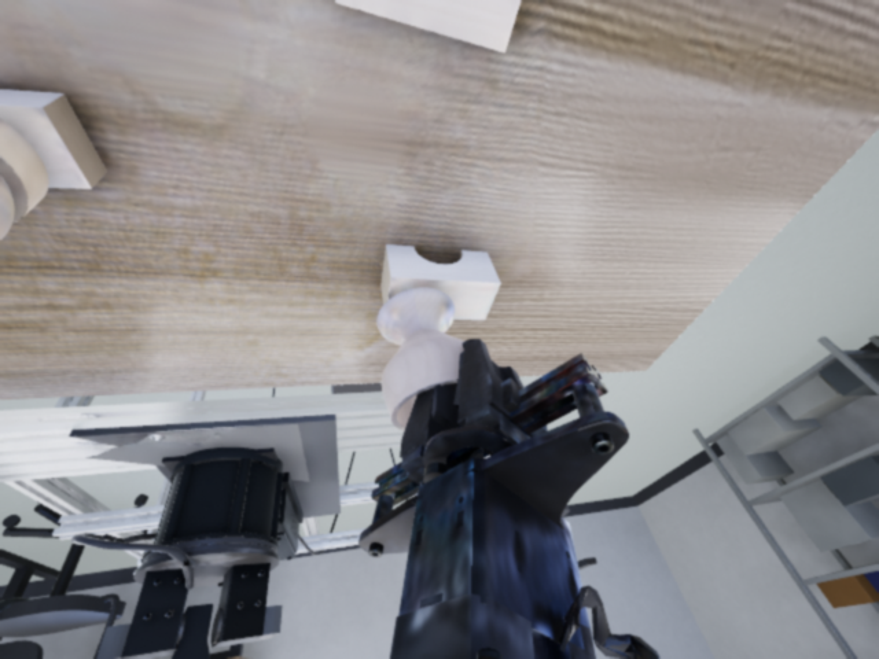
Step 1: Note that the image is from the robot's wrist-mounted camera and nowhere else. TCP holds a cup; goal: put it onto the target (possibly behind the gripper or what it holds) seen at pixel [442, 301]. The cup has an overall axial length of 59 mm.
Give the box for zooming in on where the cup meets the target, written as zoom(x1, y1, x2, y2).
zoom(250, 180, 560, 490)
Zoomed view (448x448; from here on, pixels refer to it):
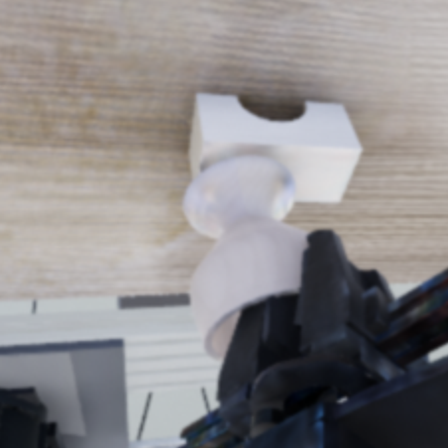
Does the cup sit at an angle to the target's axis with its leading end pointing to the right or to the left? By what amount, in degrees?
left, 4°
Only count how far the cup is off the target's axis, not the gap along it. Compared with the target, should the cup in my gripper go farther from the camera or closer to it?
It should go closer to the camera.
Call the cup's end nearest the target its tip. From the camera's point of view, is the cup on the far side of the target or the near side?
The far side
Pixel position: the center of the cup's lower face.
(239, 195)
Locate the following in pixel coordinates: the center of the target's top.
(277, 174)
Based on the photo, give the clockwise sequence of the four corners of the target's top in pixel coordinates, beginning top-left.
(202, 140), (363, 149), (340, 203), (193, 200)
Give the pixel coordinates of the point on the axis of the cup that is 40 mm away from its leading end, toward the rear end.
(264, 281)
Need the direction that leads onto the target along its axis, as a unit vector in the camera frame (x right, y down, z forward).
[-0.17, -0.73, 0.66]
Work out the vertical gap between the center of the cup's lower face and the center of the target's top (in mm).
3.9 mm
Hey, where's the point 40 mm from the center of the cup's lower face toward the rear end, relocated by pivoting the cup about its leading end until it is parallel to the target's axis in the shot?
(255, 280)
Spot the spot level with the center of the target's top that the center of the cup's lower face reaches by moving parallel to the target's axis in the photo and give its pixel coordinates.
(238, 188)
